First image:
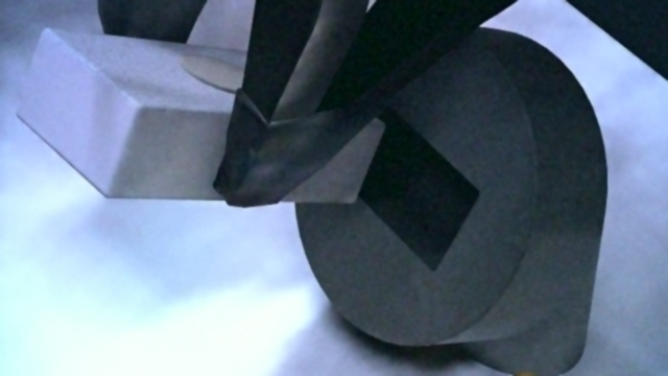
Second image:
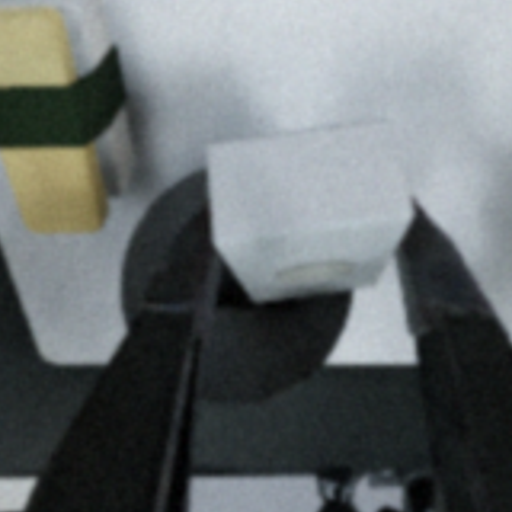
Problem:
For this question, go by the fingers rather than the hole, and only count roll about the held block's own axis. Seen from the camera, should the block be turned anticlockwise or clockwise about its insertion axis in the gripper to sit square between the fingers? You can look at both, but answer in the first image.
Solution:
Clockwise
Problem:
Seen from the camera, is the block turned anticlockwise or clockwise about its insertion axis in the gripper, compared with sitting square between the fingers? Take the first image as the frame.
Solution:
Anticlockwise
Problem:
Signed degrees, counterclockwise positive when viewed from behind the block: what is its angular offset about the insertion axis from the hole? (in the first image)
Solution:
+7
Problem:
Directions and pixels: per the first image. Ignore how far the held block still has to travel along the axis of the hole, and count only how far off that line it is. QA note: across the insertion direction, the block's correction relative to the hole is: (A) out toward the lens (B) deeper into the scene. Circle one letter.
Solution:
A
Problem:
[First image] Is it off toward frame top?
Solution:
Yes
